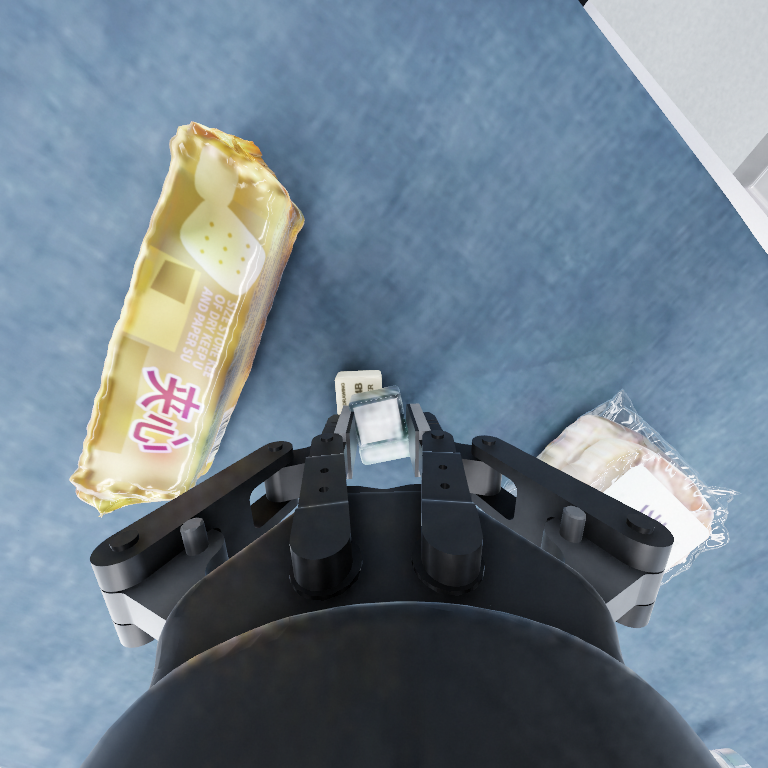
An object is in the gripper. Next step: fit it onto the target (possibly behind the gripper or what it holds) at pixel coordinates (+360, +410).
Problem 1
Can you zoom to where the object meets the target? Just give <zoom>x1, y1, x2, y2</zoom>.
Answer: <zoom>280, 330, 440, 490</zoom>
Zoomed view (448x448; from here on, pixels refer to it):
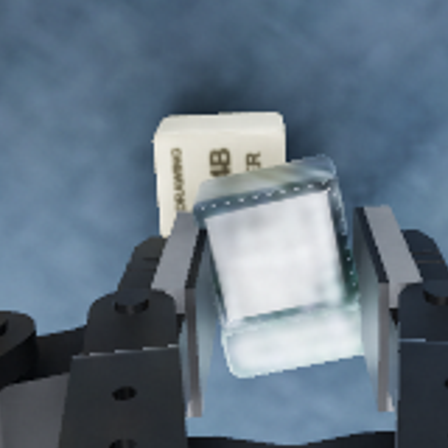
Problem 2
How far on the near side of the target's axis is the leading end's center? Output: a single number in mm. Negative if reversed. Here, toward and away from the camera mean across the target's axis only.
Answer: -3.4
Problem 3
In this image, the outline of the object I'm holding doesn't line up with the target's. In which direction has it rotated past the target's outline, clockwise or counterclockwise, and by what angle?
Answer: Counterclockwise, 10°.
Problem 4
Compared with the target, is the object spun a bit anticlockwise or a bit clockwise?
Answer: anticlockwise
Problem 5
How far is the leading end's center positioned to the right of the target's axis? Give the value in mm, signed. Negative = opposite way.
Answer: +11.8
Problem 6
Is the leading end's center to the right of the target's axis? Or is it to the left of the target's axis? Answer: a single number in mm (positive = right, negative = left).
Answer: +11.8
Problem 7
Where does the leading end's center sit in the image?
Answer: [282, 248]
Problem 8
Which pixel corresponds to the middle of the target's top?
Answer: [224, 226]
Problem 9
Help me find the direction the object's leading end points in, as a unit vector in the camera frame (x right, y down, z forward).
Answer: [-0.02, -0.27, 0.96]
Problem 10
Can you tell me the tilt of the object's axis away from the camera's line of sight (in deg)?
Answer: 23°
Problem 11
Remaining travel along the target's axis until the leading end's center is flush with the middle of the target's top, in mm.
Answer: 2.7 mm
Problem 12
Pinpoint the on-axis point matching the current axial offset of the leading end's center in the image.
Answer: [223, 231]
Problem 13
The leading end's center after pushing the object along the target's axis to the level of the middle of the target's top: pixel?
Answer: [282, 243]
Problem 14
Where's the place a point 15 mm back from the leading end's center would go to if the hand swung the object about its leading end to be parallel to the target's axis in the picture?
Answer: [284, 279]
